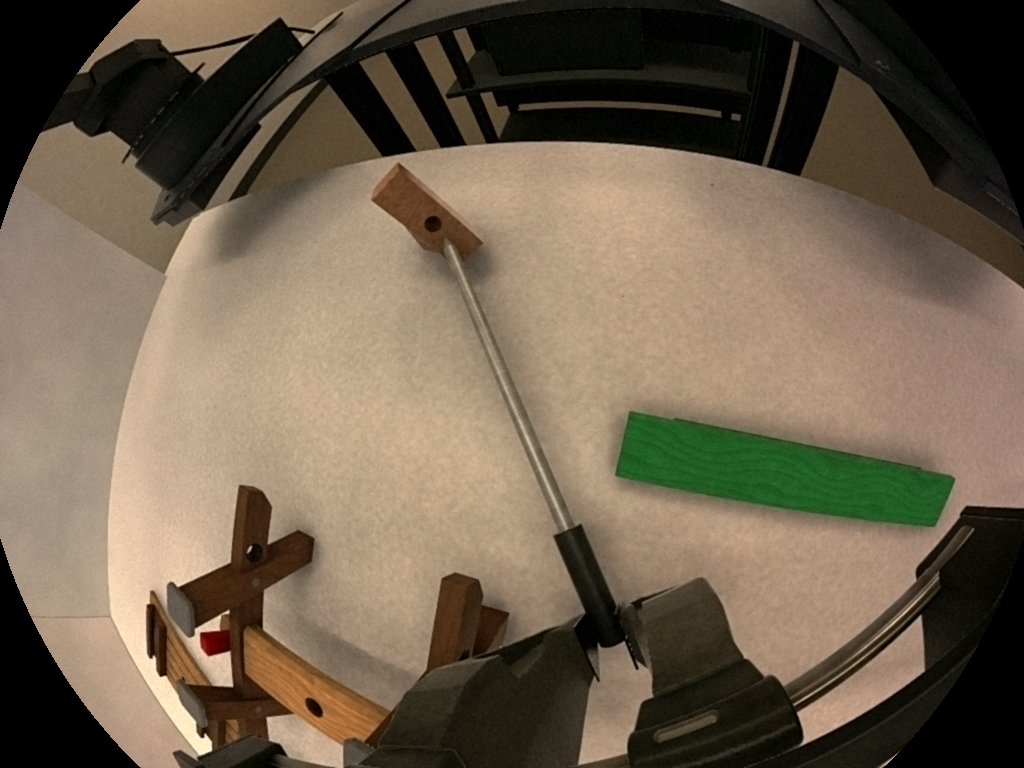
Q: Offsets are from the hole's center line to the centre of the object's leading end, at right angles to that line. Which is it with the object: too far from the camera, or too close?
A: Too far from the camera, 9 mm.

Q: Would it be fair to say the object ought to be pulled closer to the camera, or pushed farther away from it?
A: pulled

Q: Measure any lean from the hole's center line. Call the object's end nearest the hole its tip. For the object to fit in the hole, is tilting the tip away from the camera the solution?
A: Yes

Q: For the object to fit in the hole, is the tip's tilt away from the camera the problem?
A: No

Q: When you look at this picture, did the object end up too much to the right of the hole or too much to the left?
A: right
